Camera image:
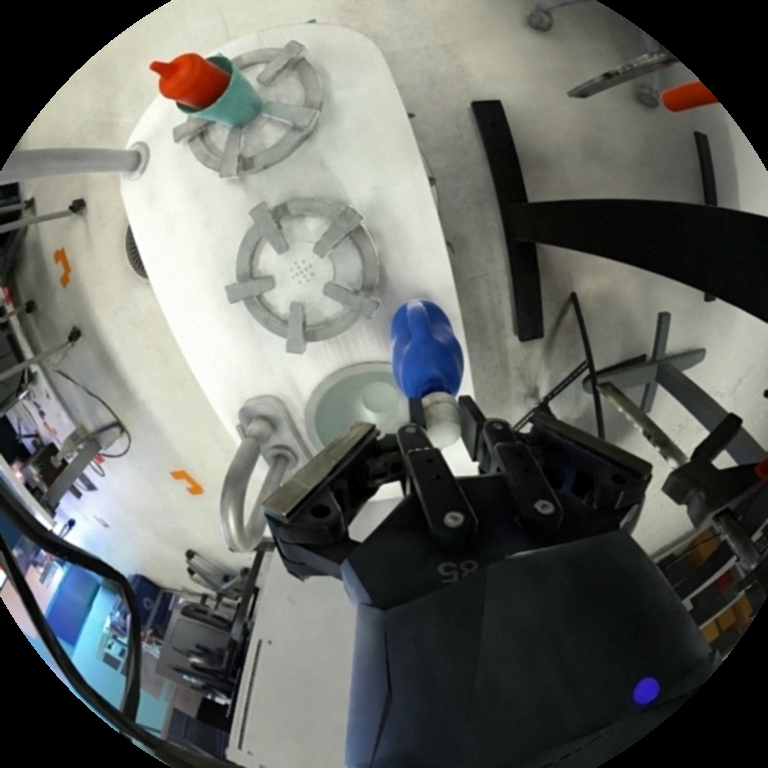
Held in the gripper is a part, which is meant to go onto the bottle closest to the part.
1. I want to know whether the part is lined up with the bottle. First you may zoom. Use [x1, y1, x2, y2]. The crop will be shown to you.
[380, 370, 480, 470]
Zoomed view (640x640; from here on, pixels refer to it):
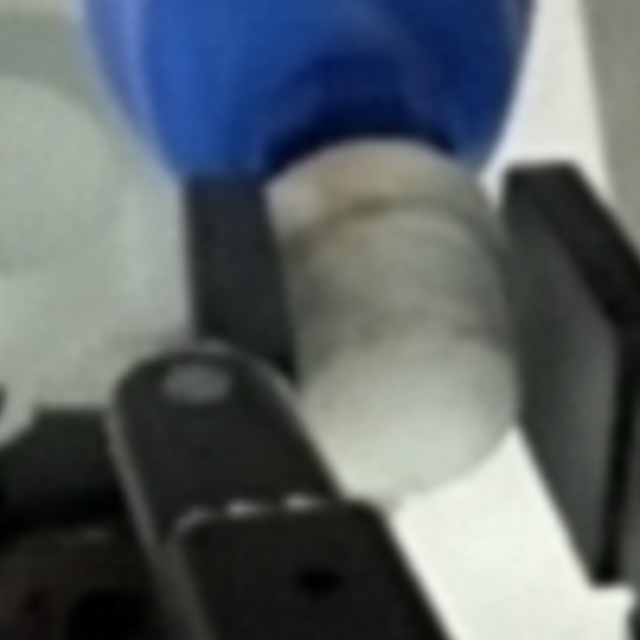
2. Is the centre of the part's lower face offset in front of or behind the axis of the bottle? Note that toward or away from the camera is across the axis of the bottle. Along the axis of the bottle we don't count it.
behind
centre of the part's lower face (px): (370, 251)
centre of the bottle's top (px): (356, 182)
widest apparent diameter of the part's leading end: 269 px
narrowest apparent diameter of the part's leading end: 217 px
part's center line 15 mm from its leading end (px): (393, 351)
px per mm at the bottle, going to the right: 10.5
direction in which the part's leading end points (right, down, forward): [0.01, -0.50, 0.87]
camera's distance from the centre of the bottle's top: 18.5 cm
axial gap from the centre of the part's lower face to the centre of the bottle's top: 8 mm
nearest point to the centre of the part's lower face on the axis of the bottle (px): (367, 232)
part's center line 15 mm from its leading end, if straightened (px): (391, 351)
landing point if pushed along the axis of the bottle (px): (359, 201)
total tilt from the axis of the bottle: 1 degree
